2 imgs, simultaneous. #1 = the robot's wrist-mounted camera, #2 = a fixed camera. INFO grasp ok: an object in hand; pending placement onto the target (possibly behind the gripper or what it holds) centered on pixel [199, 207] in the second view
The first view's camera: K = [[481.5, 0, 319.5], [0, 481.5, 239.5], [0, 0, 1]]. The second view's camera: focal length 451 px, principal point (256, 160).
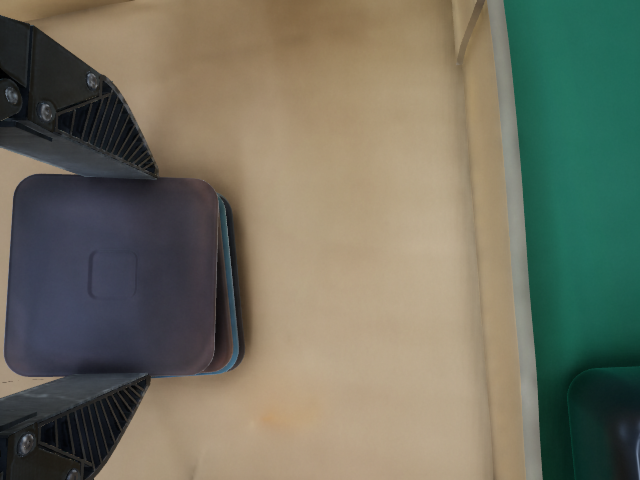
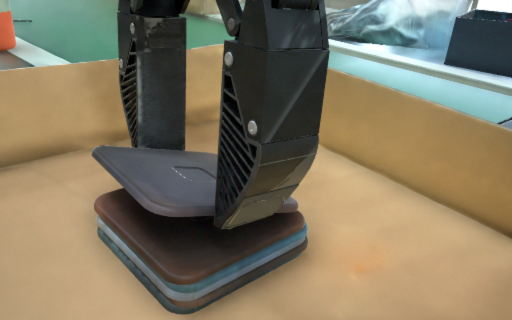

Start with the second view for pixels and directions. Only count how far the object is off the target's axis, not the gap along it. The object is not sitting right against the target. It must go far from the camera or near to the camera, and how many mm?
Near to the camera, by 3.7 mm.

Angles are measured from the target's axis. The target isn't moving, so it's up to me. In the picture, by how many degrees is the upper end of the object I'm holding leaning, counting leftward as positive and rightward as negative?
-11°

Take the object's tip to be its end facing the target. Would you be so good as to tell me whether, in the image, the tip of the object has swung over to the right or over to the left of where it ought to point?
It has swung 11° over to the left.

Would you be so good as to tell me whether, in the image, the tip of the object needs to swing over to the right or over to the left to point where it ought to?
It needs to swing 11° over to the right.

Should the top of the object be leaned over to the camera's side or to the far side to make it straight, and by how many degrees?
To the camera's side, 11 degrees.

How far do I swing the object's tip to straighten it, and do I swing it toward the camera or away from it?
11°, away from the camera

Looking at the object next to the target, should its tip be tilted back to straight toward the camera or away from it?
Its tip should be tilted back away from the camera.

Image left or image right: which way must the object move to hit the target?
Image right

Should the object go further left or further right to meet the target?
right

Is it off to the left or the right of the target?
left
